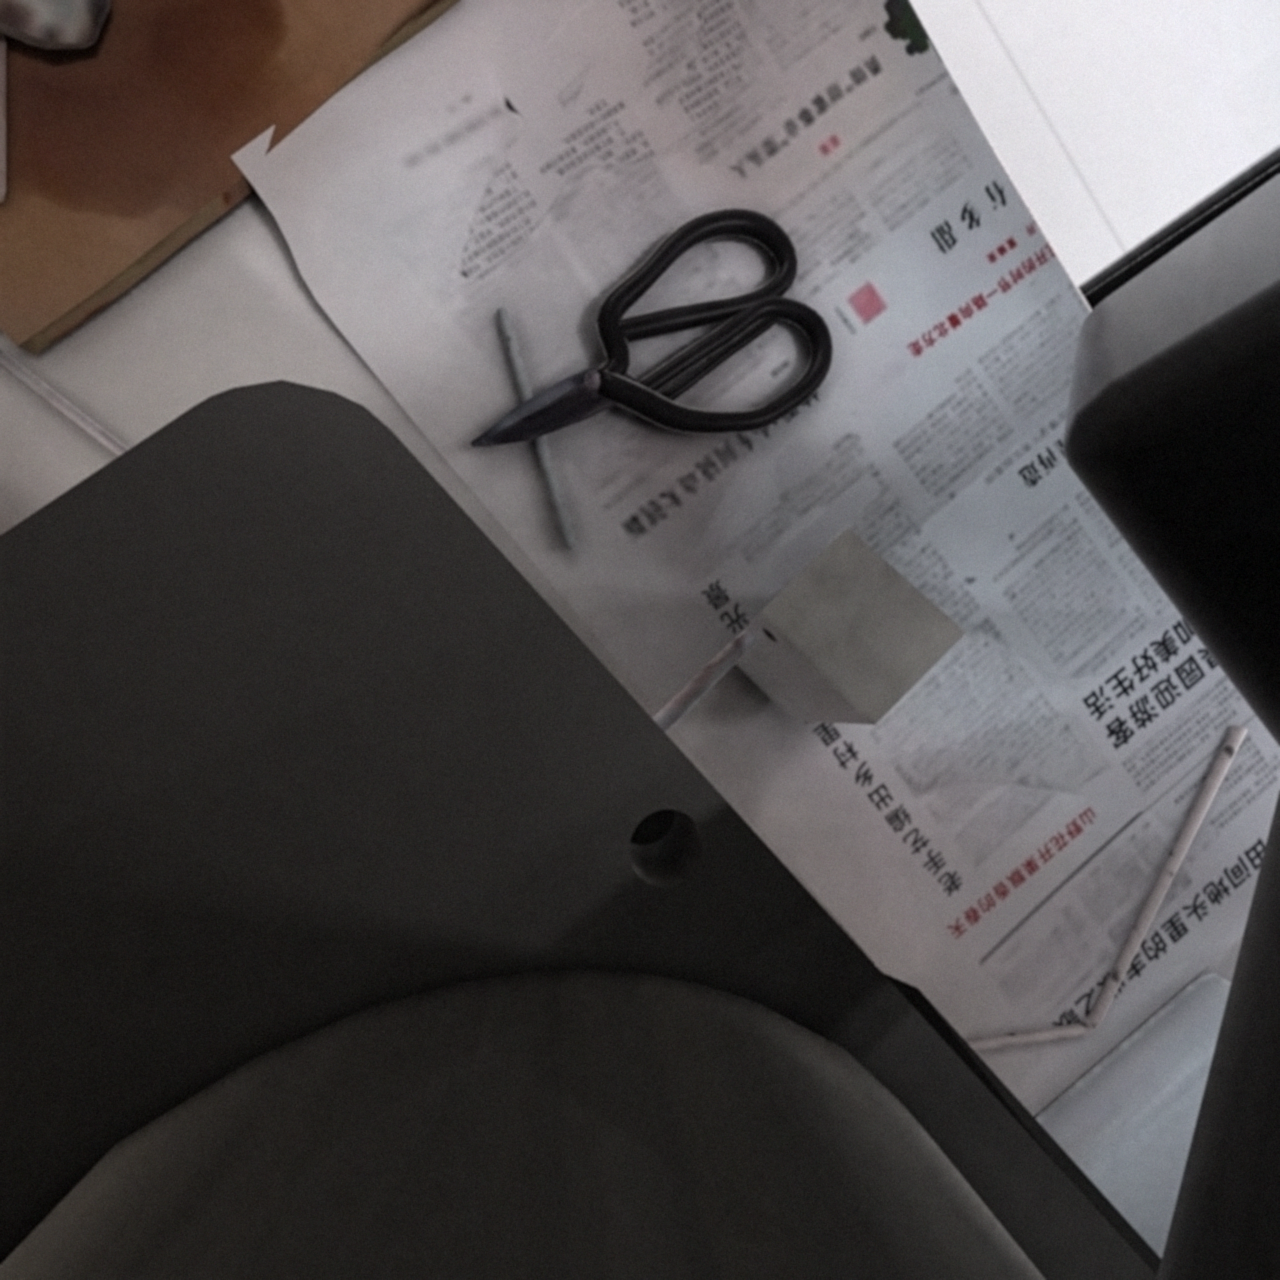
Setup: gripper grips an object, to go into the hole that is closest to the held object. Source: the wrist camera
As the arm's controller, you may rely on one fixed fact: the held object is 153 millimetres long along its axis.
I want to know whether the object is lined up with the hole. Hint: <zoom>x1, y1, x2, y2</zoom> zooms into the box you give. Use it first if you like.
<zoom>670, 580, 820, 730</zoom>
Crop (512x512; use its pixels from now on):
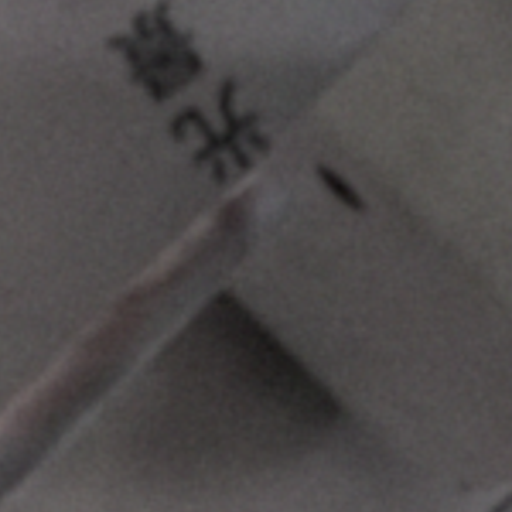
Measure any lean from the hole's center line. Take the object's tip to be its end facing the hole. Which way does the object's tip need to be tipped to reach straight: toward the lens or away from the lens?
Toward the lens, by 6°.
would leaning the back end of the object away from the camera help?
yes
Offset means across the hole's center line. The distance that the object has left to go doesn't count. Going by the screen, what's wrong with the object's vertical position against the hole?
It's high
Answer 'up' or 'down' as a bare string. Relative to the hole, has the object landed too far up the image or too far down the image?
up
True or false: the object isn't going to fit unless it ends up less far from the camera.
False
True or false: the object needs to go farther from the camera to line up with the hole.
True
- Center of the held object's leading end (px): (273, 195)
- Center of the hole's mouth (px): (340, 188)
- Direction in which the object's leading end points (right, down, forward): [0.72, -0.67, 0.16]
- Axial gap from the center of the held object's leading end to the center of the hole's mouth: 5.7 mm
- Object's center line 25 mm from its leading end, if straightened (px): (49, 412)
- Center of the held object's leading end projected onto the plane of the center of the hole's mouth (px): (323, 146)
